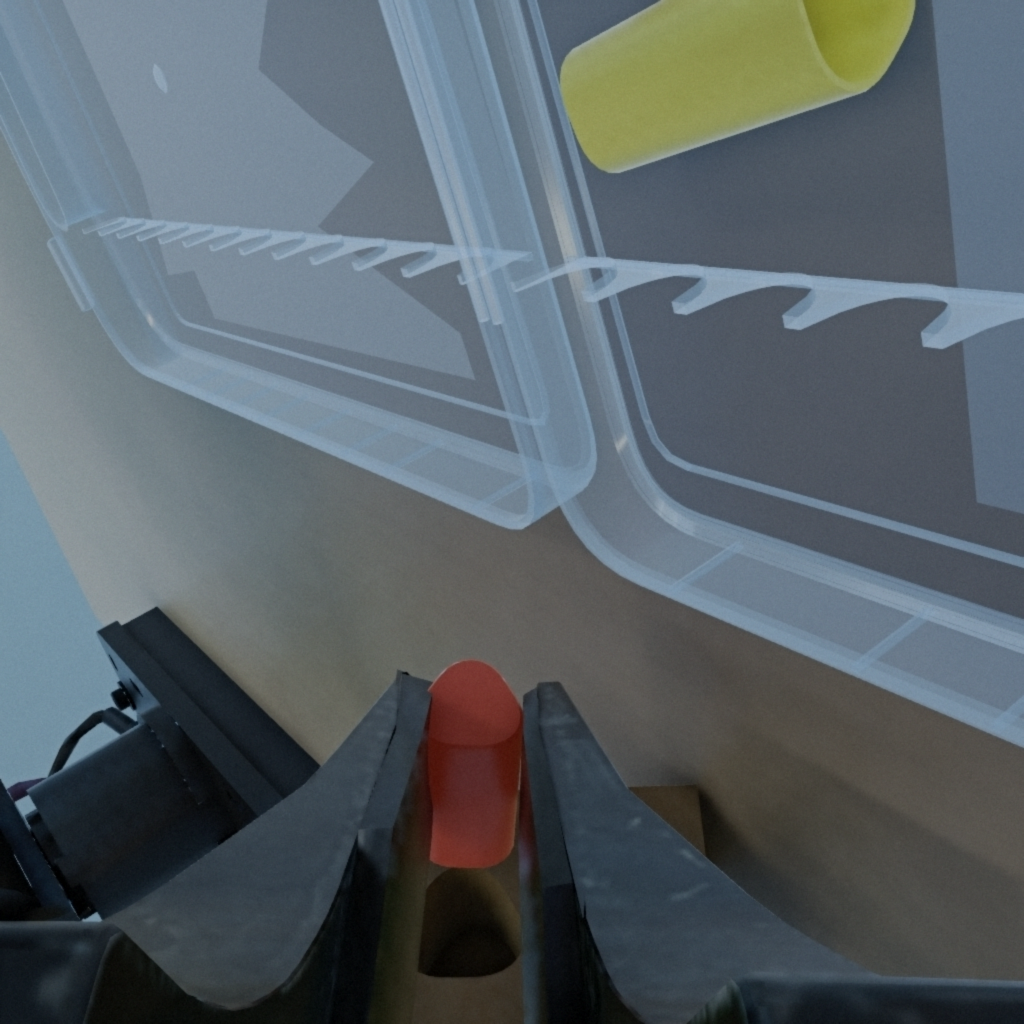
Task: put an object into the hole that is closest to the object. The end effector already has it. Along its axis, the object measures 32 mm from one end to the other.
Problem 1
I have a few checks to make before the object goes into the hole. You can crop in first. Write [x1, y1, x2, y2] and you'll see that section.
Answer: [240, 584, 680, 1024]
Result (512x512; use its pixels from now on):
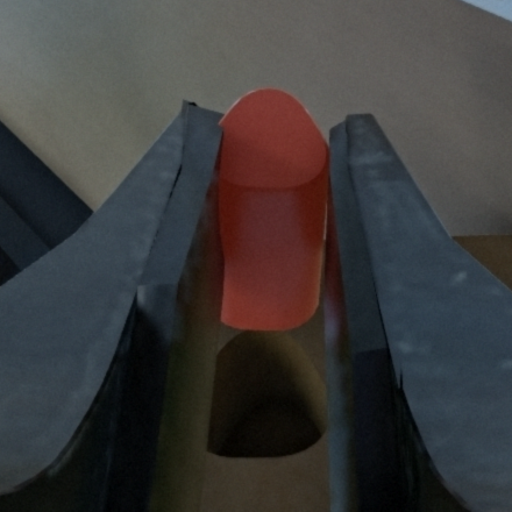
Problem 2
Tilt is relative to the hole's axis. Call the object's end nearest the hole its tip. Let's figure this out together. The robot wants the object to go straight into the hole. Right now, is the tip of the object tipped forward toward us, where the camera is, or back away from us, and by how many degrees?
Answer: Back away from us, 8 degrees.
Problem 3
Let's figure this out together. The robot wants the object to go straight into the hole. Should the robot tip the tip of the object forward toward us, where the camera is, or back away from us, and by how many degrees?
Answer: Forward toward us, 8 degrees.
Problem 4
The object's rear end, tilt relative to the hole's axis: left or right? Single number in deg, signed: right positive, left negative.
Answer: 5
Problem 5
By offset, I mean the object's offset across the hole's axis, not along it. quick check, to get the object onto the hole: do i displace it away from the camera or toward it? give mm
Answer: toward the camera, 1.9 mm
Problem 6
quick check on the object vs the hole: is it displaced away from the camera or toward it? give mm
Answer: away from the camera, 1.9 mm
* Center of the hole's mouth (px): (259, 396)
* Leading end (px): (263, 284)
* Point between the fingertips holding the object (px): (272, 102)
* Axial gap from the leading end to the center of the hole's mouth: 21.3 mm
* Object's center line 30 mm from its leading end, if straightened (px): (235, 121)
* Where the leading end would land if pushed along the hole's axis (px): (279, 378)
